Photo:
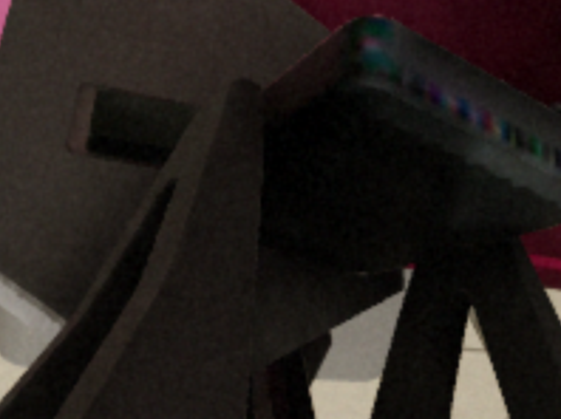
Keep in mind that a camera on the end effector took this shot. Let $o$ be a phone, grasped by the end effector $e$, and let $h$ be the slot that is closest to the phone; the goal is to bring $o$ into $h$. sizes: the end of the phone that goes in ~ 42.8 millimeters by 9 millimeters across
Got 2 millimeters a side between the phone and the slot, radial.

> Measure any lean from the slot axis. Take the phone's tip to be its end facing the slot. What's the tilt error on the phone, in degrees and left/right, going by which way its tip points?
11° left

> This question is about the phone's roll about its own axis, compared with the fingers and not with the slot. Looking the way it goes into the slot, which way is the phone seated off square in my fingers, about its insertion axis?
Counterclockwise

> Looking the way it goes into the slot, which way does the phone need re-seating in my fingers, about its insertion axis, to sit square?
Clockwise

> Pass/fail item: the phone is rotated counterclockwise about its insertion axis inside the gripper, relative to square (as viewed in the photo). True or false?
True

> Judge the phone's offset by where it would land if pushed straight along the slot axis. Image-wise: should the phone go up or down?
Up

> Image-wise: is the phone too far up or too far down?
Too far down

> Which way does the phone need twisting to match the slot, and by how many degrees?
Counterclockwise, 6°

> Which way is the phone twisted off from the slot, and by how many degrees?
Clockwise, 6°

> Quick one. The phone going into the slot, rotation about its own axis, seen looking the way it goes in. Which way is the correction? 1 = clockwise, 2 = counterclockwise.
2

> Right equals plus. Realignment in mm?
-10 mm
